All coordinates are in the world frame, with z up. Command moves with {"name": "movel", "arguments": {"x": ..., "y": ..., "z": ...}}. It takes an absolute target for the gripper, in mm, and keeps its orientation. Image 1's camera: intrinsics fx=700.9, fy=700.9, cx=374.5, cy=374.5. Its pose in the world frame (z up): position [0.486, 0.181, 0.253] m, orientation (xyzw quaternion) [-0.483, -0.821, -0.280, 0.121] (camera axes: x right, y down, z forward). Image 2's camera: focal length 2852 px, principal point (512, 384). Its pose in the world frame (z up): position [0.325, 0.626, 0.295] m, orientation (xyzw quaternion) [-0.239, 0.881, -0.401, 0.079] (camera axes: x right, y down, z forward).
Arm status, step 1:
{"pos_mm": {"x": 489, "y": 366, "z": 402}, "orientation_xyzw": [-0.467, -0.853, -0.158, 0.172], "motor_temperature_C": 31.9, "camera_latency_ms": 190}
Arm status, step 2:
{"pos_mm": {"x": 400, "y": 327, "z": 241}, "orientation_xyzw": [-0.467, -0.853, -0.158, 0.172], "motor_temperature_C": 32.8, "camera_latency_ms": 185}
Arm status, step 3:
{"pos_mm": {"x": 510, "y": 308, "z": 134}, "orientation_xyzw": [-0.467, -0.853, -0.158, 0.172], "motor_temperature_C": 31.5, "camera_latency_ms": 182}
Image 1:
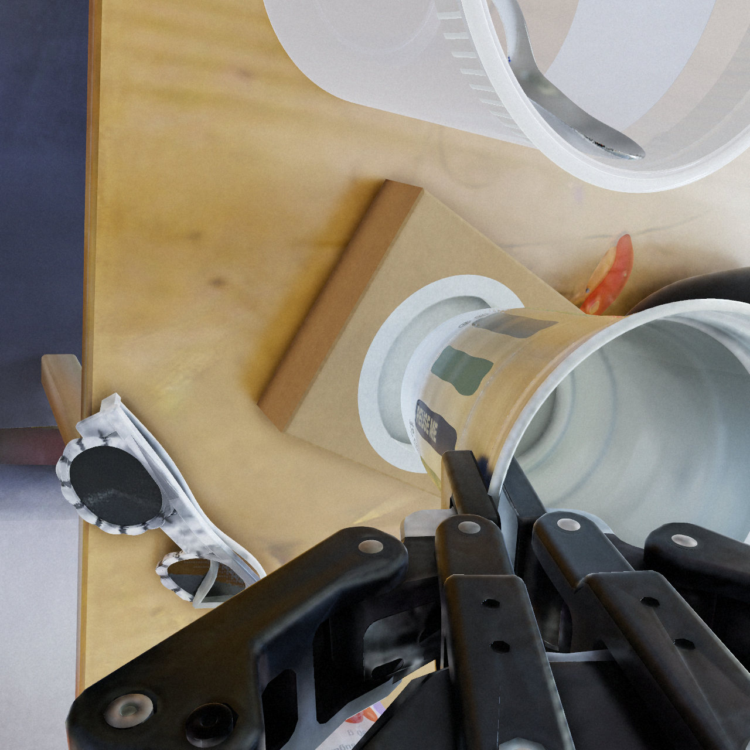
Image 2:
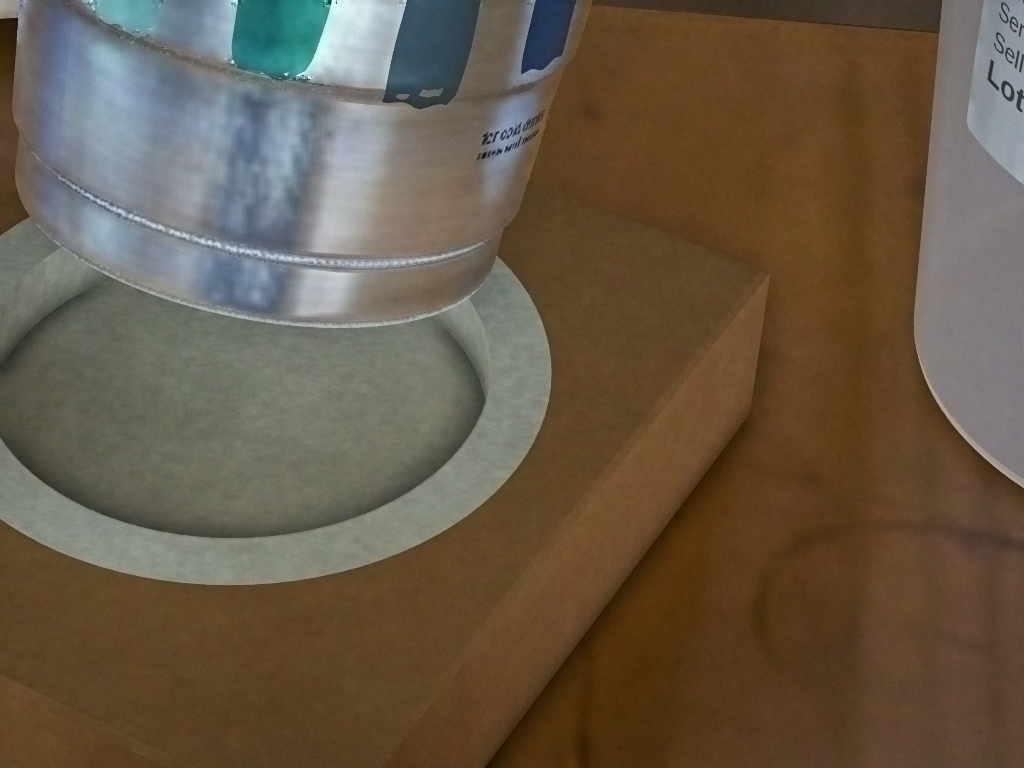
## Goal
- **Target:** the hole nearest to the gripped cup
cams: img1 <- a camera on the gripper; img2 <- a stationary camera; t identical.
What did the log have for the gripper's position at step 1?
{"x": 489, "y": 366, "z": 402}

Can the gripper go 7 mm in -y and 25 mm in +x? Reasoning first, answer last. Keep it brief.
Now at {"x": 510, "y": 308, "z": 134}
Move by {"x": 25, "y": -7, "z": 0}
x: 510 + 25 = 535
y: 308 - 7 = 301
z: 134 + 0 = 134
Answer: {"name": "movel", "arguments": {"x": 535, "y": 301, "z": 134}}
